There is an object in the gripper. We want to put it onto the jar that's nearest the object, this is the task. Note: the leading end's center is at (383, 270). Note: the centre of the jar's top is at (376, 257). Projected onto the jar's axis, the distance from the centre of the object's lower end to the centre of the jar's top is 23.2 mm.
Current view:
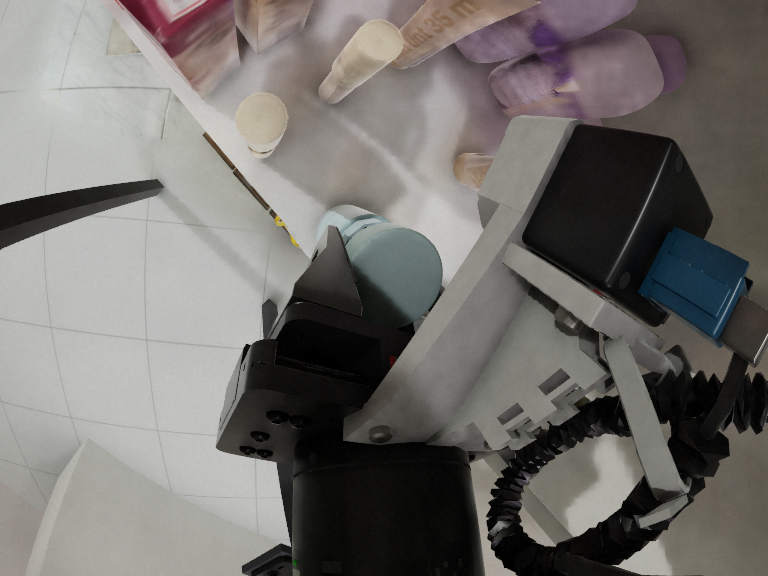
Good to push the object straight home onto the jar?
No. Shift the object 5 mm right. Then slide it straight on.
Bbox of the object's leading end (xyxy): [336, 222, 427, 314]
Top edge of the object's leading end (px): (383, 222)
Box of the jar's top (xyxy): [342, 222, 409, 291]
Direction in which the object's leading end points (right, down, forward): [-0.33, -0.32, 0.89]
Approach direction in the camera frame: [-0.34, -0.32, 0.89]
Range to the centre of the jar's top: 17.4 cm
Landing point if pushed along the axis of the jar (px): (367, 257)
